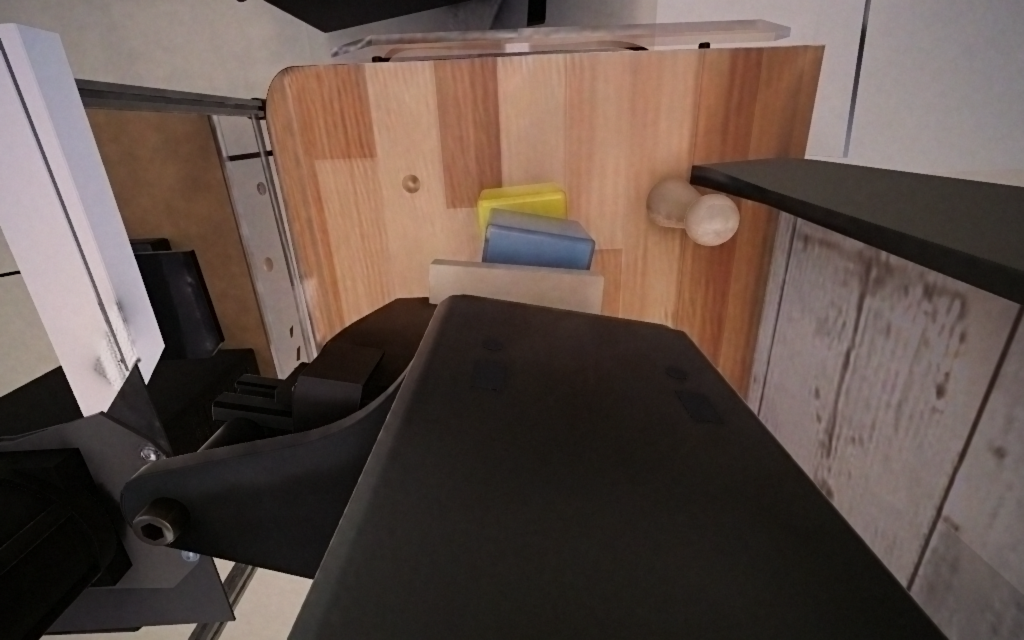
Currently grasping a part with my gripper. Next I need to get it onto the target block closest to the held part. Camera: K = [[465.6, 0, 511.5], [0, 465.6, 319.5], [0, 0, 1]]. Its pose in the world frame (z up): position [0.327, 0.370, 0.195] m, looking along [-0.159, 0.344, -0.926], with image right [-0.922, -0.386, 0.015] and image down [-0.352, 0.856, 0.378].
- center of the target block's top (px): (523, 337)
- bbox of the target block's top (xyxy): [458, 223, 598, 431]
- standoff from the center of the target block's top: 5.4 mm
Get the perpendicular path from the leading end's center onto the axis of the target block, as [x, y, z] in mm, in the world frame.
[-3.0, -0.7, 0.0]
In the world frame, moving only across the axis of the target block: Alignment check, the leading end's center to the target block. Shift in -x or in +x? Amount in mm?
-x, 3.0 mm
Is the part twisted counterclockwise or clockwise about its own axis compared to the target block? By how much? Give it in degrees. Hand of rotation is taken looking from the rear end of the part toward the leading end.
counterclockwise, 6°
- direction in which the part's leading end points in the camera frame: [-0.03, -0.26, 0.96]
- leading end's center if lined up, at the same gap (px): (523, 345)
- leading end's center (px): (512, 344)
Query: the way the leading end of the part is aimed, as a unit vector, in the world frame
[-0.03, 0.12, -0.99]
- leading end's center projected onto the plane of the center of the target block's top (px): (512, 335)
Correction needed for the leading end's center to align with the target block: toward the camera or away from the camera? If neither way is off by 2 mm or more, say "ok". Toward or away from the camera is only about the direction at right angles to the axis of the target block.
ok
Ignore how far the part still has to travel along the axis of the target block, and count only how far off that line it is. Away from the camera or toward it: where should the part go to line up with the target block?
Away from it
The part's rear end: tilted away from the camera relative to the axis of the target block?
no
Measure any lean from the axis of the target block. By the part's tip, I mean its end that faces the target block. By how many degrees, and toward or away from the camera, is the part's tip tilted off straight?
7 degrees, away from the camera.
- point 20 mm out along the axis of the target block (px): (526, 371)
